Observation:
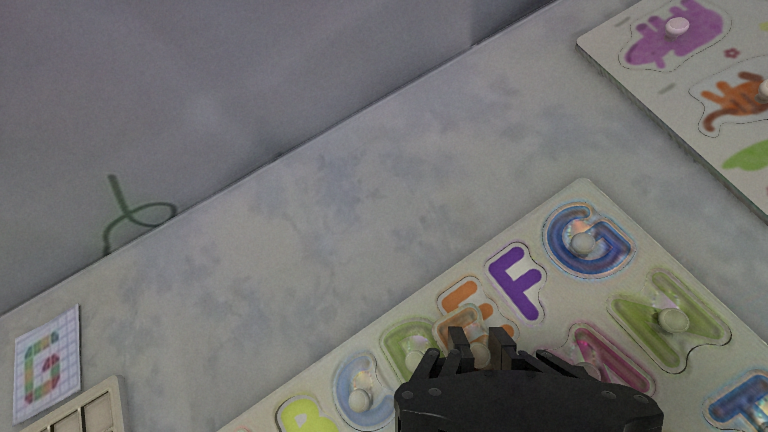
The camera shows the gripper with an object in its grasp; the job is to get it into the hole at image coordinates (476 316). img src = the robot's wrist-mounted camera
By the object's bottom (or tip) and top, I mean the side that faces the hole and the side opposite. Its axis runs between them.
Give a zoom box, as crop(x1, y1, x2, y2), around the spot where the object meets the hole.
crop(340, 182, 590, 432)
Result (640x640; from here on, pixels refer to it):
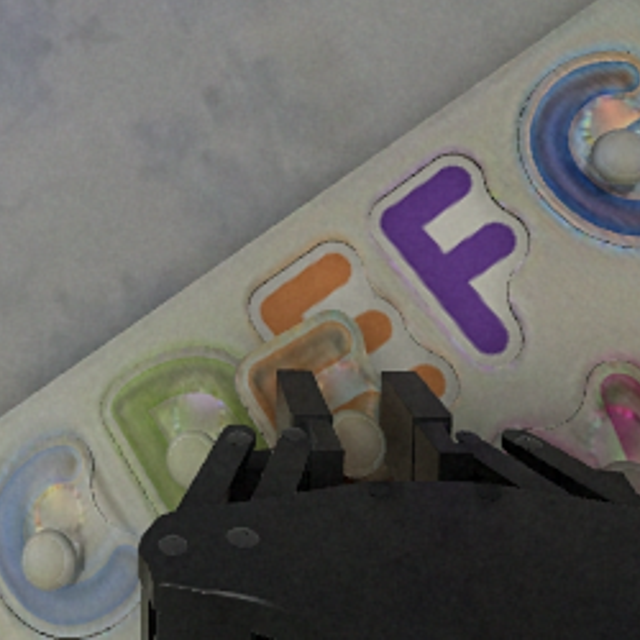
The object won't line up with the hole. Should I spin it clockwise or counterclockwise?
Spin it 4° counterclockwise.
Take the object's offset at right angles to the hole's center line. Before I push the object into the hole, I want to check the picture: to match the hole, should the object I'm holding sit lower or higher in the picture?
higher
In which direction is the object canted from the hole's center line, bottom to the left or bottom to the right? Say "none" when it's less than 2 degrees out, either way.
Left
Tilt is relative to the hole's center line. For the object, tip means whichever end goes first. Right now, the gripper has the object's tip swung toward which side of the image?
Left
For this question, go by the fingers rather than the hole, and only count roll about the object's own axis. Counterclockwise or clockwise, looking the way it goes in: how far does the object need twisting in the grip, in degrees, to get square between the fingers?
clockwise, 31 degrees
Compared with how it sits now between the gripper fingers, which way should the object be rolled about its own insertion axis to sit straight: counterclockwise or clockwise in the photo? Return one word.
clockwise
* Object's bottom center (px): x=342, y=429
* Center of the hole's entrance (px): x=348, y=344
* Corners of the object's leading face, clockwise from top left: x=222, y=370, x=336, y=298, x=469, y=491, x=349, y=577
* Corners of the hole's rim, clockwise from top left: x=234, y=303, x=336, y=225, x=473, y=390, x=361, y=475
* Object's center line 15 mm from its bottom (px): x=359, y=424
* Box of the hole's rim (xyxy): [234, 225, 473, 475]
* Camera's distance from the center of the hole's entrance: 22.5 cm
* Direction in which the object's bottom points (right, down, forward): [0.01, 0.42, 0.91]
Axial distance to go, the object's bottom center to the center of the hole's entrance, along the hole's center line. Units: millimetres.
Hard to tell from nearly end-on: about 0 to 22 mm. A look from the side would settle it.
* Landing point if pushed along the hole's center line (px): x=345, y=428
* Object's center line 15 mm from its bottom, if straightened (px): x=339, y=430
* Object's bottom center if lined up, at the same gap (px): x=345, y=339
